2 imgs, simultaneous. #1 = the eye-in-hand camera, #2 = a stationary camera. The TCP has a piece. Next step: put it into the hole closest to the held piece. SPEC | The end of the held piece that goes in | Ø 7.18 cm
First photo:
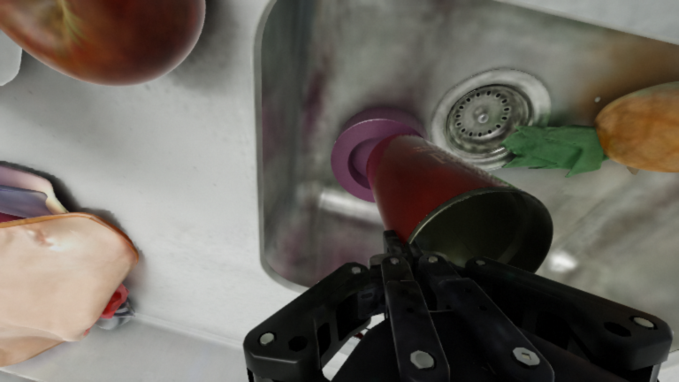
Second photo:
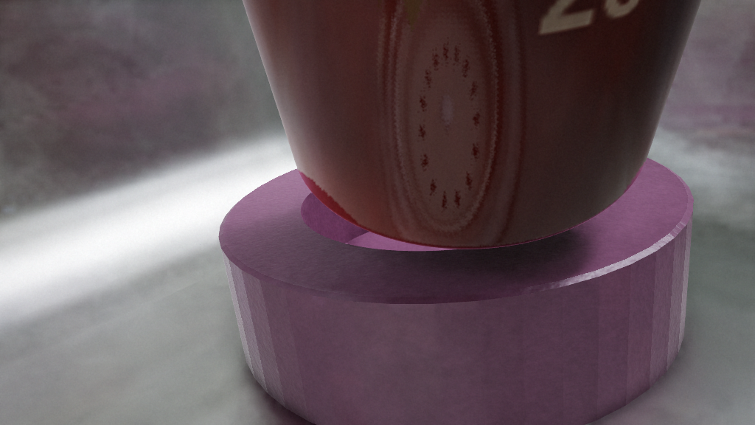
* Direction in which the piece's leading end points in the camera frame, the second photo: [0.10, 0.73, 0.67]
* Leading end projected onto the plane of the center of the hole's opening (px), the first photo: [399, 154]
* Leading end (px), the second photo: [463, 132]
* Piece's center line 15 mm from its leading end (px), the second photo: [463, 65]
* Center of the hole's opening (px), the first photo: [379, 166]
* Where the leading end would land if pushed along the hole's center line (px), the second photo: [470, 227]
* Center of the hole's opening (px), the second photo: [443, 190]
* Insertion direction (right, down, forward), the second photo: [0.11, 0.93, 0.35]
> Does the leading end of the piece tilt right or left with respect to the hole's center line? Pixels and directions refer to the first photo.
Left
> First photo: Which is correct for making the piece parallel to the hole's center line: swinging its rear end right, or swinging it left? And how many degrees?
18° left
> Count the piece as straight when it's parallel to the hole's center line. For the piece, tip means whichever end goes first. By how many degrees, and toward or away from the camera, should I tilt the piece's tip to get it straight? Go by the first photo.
13 degrees, toward the camera.
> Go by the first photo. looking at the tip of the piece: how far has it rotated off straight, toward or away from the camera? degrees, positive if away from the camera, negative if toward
+13°
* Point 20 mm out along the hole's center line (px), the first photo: [378, 176]
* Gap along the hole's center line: 21.0 mm
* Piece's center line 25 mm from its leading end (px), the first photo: [407, 175]
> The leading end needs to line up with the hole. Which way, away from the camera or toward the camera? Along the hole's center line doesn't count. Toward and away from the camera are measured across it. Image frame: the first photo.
Away
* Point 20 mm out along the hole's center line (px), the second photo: [437, 113]
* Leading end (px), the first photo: [398, 165]
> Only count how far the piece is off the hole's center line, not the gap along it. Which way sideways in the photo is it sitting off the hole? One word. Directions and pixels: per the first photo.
right
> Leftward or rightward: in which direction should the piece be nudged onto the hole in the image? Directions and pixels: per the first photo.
Leftward
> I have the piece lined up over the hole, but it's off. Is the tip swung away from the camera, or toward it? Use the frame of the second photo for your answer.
Away from the camera.
